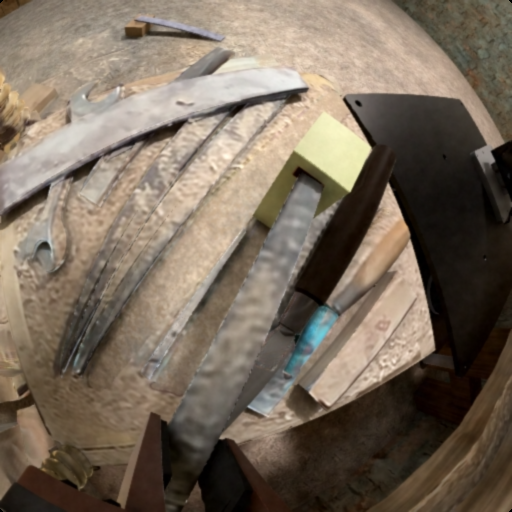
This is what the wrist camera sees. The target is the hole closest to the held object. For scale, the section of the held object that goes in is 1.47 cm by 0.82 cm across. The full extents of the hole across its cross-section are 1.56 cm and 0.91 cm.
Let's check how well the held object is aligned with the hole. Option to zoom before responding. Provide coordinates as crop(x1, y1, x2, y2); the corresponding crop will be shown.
crop(250, 120, 370, 240)
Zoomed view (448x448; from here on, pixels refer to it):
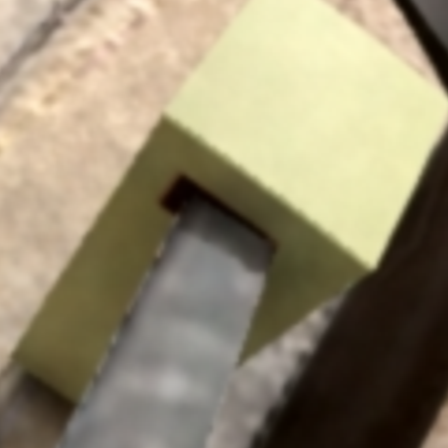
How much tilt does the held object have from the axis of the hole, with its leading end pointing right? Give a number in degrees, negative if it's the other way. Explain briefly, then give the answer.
Leading end at (225, 230)
20 mm back along its center line: (176, 344)
If it were straight, that would be at (157, 338)
The difference has a component of 19.9 px right
At about 7.98 px/mm, that's 19.9 / 7.98 = 2.5 mm
Its back end leans asin(2.5 / 20) = 7° that way, so its leading end points left
So: -7
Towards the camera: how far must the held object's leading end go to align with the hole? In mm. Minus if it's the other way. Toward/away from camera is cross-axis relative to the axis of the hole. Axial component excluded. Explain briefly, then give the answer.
Leading end at (225, 230), hole at (216, 222)
Gap along the axis ≈ 0.6 mm
Pushed straight in, it lands at (226, 227)
Its miss has a component of 1.3 px towards the camera
Scale that way ≈ 4.28 px/mm
Offset = 1.3 / 4.28 = 0.3 mm
So: -0.3
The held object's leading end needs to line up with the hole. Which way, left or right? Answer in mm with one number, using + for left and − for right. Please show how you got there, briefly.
Leading end at (225, 230), hole at (216, 222)
Gap along the axis ≈ 0.6 mm
Pushed straight in, it lands at (226, 227)
Its miss has a component of 11.6 px right
Scale that way ≈ 7.37 px/mm
Offset = 11.6 / 7.37 = 1.6 mm
So: +1.6
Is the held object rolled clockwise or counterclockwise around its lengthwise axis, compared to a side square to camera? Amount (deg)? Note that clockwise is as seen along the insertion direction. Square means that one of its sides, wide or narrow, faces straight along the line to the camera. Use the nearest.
Clockwise, 8°
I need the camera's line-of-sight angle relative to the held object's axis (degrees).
51°
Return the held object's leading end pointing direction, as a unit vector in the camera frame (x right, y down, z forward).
[0.41, -0.86, 0.31]
